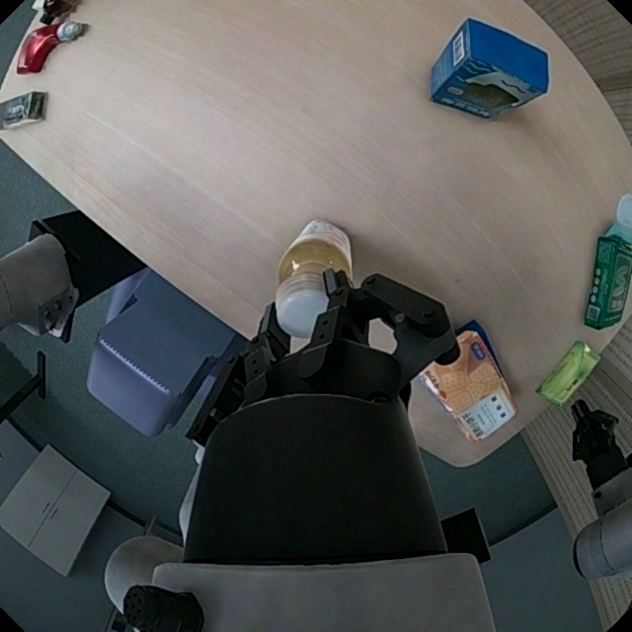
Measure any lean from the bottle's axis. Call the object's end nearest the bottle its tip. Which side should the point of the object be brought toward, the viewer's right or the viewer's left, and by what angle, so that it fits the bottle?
The viewer's right, 14.4°
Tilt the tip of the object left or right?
Right
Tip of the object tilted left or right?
Left
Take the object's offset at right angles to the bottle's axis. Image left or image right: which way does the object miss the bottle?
Image left
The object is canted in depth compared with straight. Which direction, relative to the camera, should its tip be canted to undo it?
Away from the camera
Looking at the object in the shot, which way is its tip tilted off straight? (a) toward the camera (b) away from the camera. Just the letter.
a
